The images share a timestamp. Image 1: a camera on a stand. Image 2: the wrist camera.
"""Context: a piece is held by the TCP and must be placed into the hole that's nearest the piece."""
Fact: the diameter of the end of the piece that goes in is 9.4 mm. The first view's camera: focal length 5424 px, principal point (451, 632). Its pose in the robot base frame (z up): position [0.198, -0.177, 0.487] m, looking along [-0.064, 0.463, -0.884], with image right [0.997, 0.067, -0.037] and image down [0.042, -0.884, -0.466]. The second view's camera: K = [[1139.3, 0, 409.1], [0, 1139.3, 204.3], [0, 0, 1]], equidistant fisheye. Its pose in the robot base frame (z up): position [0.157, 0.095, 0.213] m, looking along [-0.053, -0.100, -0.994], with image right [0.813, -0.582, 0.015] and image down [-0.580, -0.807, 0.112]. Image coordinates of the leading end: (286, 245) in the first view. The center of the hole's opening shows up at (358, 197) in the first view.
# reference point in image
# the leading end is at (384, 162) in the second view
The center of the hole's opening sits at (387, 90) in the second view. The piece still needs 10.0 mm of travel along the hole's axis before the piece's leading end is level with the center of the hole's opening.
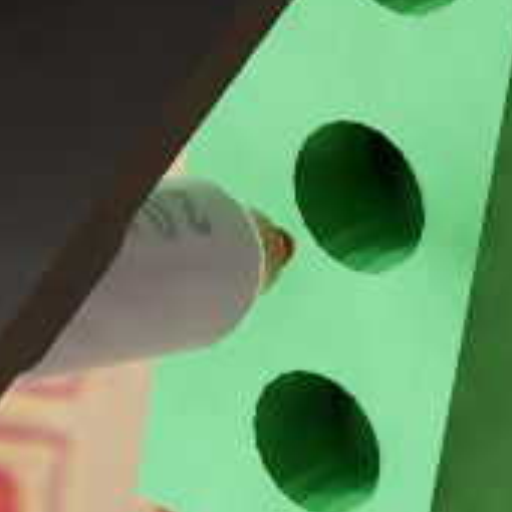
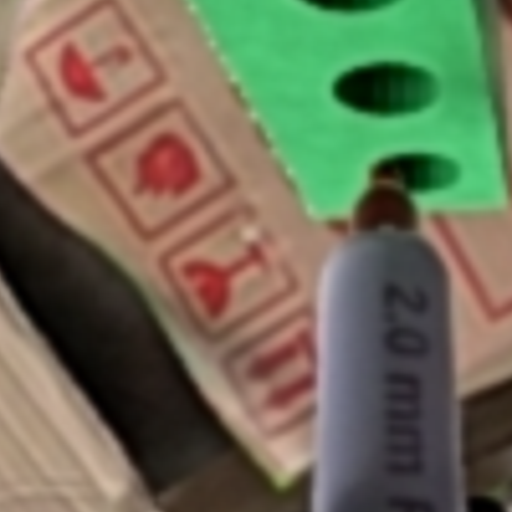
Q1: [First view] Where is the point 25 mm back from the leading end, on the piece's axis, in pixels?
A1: (151, 267)
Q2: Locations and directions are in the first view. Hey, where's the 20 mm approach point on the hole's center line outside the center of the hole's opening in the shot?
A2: (230, 266)
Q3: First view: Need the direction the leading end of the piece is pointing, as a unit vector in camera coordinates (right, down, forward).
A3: [0.45, -0.14, 0.88]
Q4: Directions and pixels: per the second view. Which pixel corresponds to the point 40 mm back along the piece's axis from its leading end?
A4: (387, 423)
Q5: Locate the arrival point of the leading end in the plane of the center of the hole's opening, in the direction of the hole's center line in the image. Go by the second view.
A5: (384, 97)
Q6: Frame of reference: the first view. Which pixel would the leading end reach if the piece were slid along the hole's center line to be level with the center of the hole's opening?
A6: (349, 211)
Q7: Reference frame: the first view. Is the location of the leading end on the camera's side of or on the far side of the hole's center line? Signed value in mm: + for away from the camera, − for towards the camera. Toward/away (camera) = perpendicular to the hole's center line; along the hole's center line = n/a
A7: 1.8
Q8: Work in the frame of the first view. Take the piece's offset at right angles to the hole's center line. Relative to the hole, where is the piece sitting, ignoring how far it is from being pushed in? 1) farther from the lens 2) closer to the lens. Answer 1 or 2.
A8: 1
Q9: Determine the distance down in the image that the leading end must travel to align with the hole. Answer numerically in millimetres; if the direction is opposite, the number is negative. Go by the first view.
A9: -0.8
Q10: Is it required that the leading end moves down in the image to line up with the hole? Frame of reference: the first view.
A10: No
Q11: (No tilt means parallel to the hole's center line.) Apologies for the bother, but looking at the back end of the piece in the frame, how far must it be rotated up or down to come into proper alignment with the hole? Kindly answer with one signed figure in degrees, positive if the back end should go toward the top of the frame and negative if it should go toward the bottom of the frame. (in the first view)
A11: -9°
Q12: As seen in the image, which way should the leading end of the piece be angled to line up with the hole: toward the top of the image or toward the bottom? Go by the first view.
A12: top
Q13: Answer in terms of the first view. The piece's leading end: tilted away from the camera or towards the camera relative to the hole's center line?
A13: Away
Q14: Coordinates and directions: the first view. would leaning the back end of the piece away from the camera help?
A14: yes
